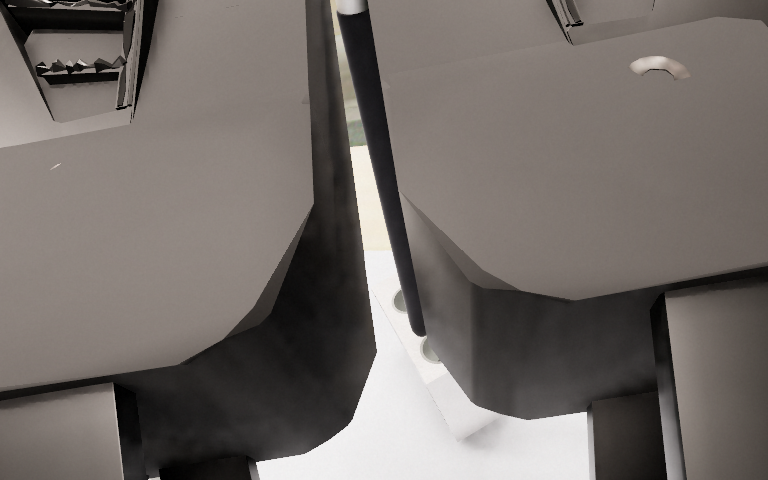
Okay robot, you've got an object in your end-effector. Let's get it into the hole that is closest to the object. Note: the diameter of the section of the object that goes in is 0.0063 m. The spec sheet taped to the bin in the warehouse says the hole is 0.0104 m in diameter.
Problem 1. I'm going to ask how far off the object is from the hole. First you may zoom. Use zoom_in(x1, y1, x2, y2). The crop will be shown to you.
zoom_in(360, 280, 470, 390)
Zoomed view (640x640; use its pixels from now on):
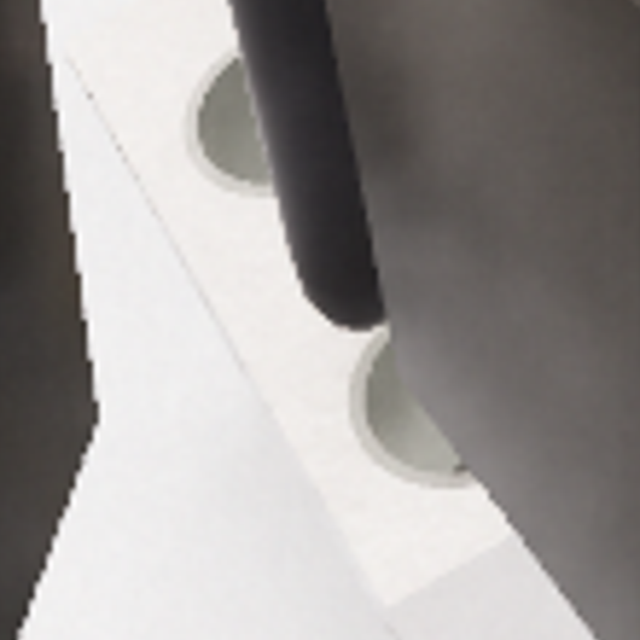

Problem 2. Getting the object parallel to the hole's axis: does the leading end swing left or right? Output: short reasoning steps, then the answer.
Leading end at [362, 309]
10 mm back along its center line: [338, 191]
If it were straight, that would be at [305, 194]
The difference has a component of 31.3 px right
At about 20.42 px/mm, that's 31.3 / 20.42 = 1.5 mm
Its back end leans asin(1.5 / 10) = 9° that way, so its leading end points left
Answer: right

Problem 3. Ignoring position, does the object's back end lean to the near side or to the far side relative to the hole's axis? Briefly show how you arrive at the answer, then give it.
Leading end at [362, 309]
10 mm back along its center line: [338, 191]
If it were straight, that would be at [305, 194]
The difference has a component of 9.3 px to the near side
At about 15.74 px/mm, that's 9.3 / 15.74 = 0.6 mm
Its back end leans asin(0.6 / 10) = 3° that way, so its leading end points to the far side
Answer: near side

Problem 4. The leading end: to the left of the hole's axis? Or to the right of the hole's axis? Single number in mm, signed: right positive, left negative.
-2.9

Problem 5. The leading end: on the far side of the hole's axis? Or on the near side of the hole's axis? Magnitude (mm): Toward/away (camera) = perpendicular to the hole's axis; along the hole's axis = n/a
far side, 4.8 mm
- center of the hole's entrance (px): [462, 384]
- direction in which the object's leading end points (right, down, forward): [0.16, 0.69, 0.70]
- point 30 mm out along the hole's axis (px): [287, 17]
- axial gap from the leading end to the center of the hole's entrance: 2.8 mm
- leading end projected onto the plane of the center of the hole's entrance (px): [378, 340]
